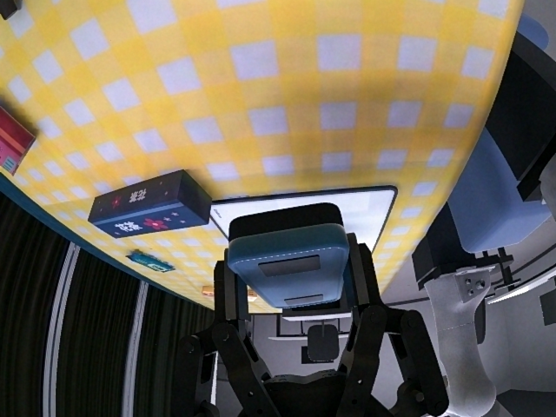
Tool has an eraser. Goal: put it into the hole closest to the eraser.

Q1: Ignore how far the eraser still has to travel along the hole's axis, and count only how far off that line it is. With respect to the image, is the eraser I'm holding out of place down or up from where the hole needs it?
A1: down
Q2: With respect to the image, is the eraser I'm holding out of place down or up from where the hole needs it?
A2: down
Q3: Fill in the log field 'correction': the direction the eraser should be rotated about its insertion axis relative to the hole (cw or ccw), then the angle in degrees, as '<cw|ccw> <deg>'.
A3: cw 5
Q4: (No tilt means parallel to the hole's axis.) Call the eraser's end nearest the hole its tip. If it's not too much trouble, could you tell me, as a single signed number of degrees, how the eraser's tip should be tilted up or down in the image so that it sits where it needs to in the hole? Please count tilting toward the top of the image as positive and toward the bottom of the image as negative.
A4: +2°
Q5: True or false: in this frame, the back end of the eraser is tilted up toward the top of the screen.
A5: True
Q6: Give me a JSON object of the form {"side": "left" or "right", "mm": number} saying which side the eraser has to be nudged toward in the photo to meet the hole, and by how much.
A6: {"side": "left", "mm": 2.2}
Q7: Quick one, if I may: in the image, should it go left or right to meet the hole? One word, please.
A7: left
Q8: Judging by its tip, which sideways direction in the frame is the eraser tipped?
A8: Left
